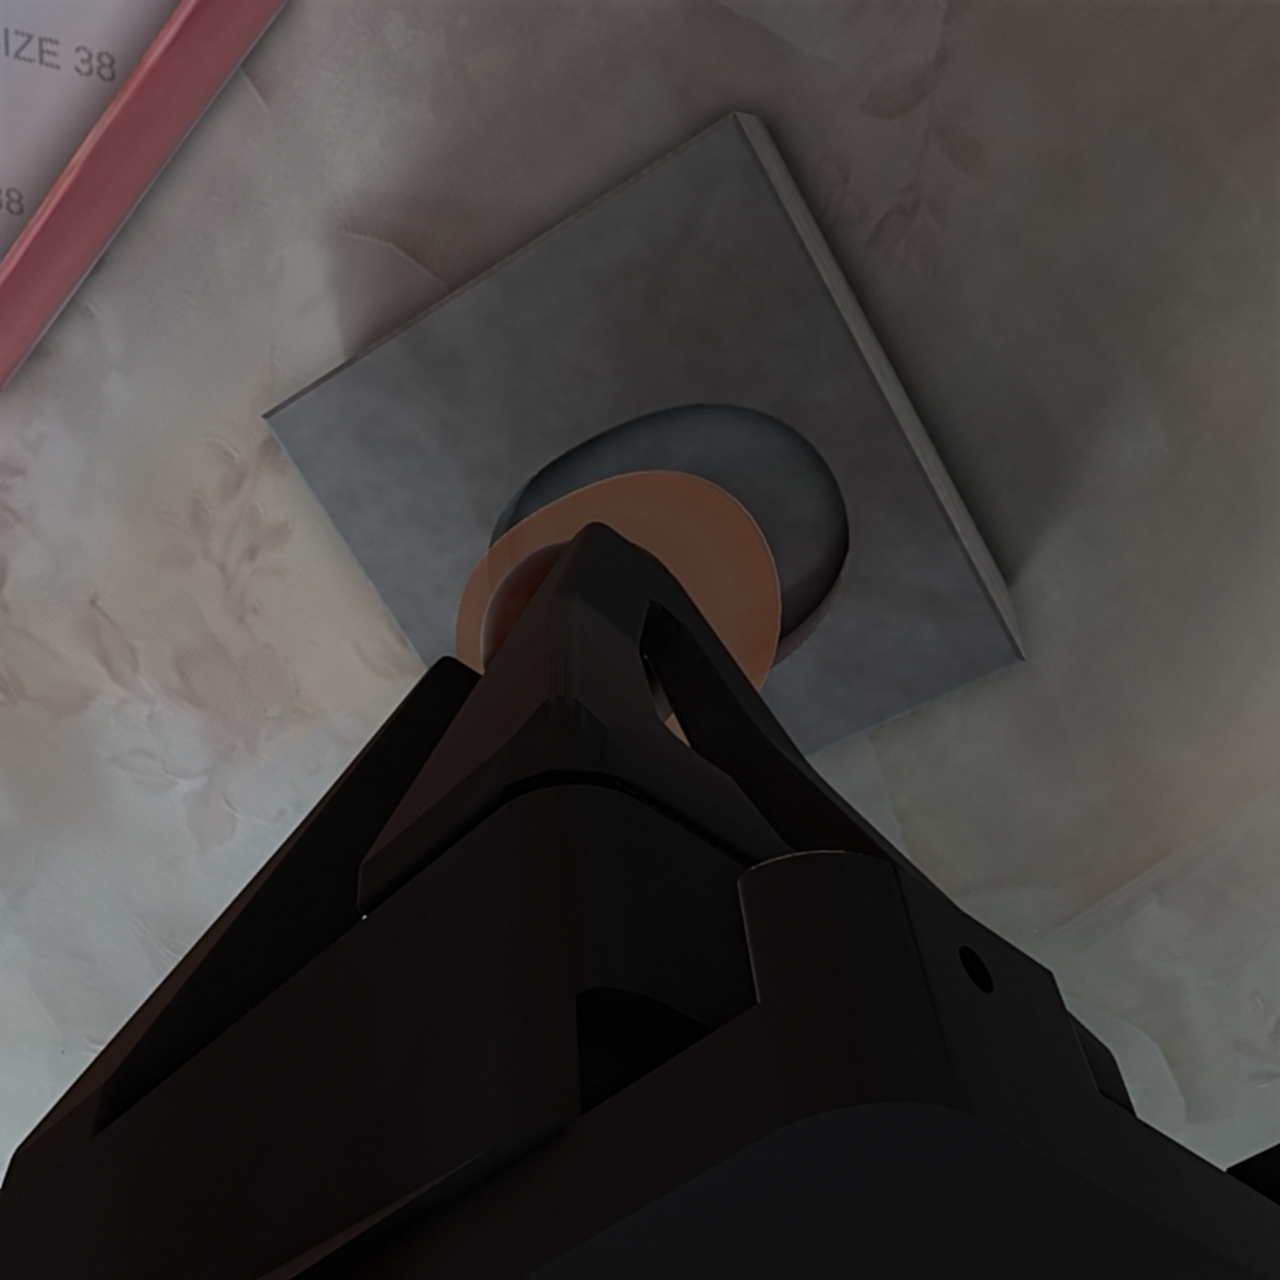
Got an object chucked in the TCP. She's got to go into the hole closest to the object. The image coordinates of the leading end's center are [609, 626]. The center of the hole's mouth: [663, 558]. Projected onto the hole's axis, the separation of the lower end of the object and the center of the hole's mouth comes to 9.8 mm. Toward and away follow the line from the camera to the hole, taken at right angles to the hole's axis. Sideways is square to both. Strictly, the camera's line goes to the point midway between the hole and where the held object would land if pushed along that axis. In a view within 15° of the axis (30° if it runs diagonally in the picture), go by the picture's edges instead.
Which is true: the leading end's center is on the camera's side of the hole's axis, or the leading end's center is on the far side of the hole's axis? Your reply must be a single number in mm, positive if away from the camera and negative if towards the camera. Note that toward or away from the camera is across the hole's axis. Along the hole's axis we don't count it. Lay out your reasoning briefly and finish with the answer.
Leading end at [609, 626], hole at [663, 558]
Gap along the axis ≈ 9.8 mm
Pushed straight in, it lands at [624, 602]
Its miss has a component of 57.8 px away from the camera
Scale that way ≈ 6.87 px/mm
Offset = 57.8 / 6.87 = 8.4 mm
Answer: 8.4
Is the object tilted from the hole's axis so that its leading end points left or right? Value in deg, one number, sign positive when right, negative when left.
25
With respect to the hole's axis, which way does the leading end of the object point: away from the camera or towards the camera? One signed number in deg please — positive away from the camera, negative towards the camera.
5
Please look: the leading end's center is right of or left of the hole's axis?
Left
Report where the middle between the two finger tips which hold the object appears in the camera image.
[551, 622]
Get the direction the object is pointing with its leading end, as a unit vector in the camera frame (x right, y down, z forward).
[0.49, -0.03, 0.87]
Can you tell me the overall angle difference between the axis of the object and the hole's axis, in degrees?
26°
